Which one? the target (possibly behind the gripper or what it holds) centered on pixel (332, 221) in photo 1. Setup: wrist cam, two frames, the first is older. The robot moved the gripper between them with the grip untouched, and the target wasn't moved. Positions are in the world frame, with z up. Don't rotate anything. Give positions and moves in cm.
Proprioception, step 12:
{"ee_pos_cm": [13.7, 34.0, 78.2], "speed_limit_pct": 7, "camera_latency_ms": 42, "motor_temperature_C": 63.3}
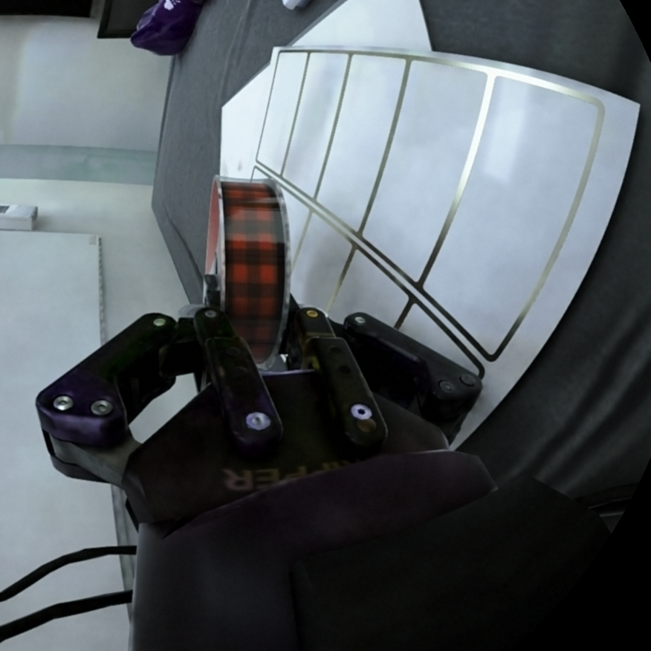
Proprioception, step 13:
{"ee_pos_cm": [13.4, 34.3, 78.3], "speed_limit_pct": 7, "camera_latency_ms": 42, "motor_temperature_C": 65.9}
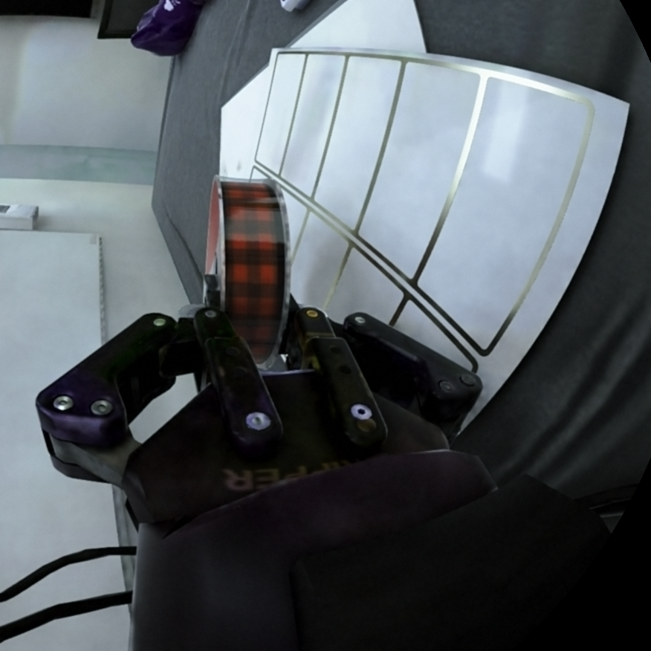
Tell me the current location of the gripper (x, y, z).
[13.4, 34.3, 78.3]
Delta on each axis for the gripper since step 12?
[-0.3, 0.3, 0.1]
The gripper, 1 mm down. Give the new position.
[13.4, 34.3, 78.2]
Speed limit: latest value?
7%
